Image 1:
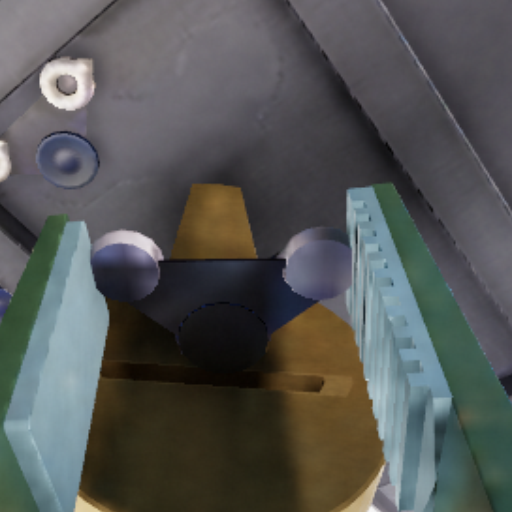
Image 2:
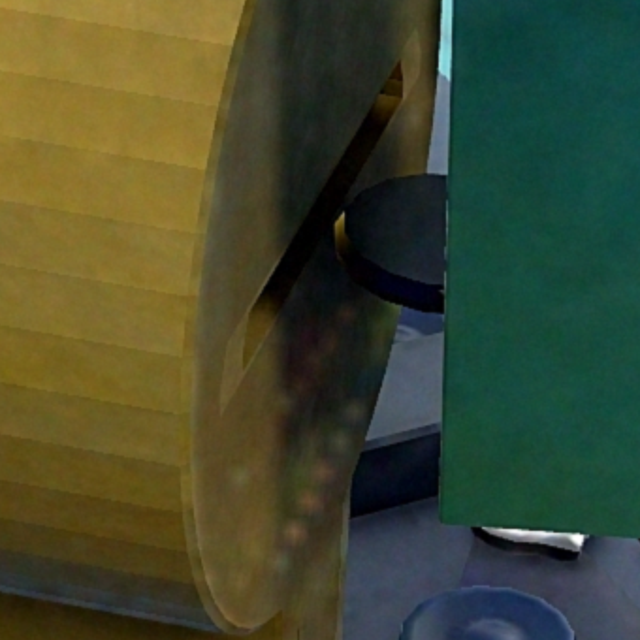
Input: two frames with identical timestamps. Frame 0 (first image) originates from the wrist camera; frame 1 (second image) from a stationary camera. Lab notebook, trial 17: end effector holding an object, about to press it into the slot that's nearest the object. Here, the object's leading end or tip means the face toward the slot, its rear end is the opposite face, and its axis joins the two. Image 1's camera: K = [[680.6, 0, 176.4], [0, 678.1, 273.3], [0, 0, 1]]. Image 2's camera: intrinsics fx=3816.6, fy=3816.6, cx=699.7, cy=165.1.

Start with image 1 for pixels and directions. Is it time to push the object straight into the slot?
No. Swing the object's rear end 5° right and 4° toward the camera, pivoting on its leading end. Shift the object 2 mm left. Then push it straight in.
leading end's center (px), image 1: (223, 372)
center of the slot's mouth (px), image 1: (210, 376)
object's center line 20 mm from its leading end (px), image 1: (222, 286)
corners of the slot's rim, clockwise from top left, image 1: (98, 360), (323, 376), (326, 393), (95, 377)
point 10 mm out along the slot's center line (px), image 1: (214, 338)
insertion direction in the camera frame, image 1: [-0.04, 0.80, 0.60]
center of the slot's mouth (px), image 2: (328, 203)
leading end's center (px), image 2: (334, 221)
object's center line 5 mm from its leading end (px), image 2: (396, 233)
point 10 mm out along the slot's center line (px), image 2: (448, 223)
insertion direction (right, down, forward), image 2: [-0.98, -0.16, 0.15]
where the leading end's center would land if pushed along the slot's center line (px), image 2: (319, 219)
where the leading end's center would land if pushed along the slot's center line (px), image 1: (223, 377)
